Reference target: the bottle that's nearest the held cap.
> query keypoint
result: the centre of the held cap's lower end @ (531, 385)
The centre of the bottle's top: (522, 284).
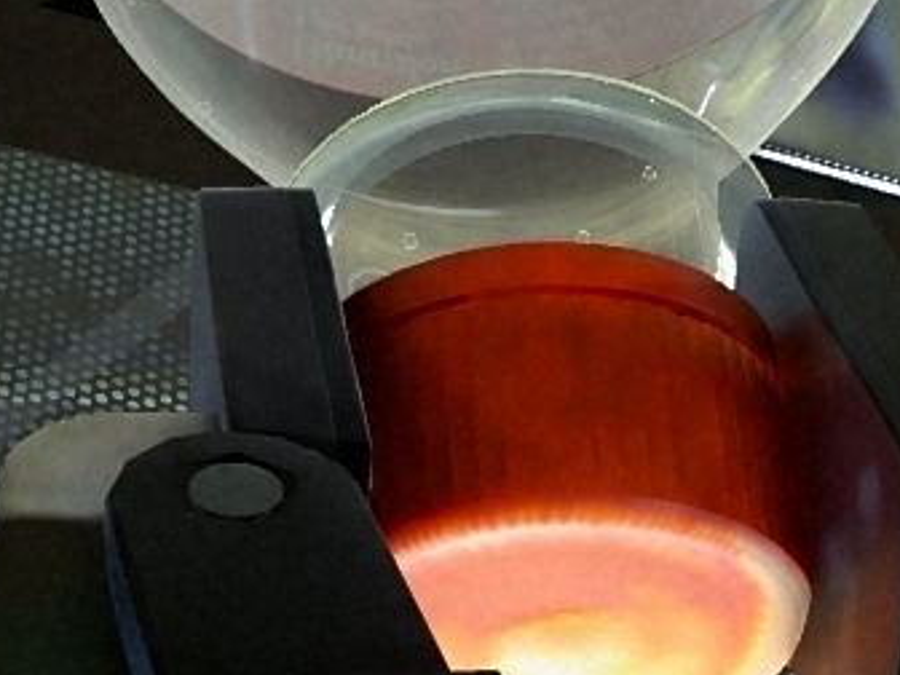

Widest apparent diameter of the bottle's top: 525 px
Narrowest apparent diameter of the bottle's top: 374 px
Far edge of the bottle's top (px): (538, 463)
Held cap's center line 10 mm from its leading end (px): (546, 532)
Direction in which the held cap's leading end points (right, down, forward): [0.02, -0.73, 0.68]
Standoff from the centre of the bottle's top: 0.9 cm
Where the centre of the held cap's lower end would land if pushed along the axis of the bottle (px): (522, 281)
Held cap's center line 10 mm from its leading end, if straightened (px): (543, 513)
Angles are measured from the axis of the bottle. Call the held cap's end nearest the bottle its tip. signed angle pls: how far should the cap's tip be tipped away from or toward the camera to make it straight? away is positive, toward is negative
+11°
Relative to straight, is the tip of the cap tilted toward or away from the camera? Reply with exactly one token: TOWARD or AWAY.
TOWARD
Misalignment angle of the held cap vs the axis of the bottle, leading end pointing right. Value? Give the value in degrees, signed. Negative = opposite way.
0
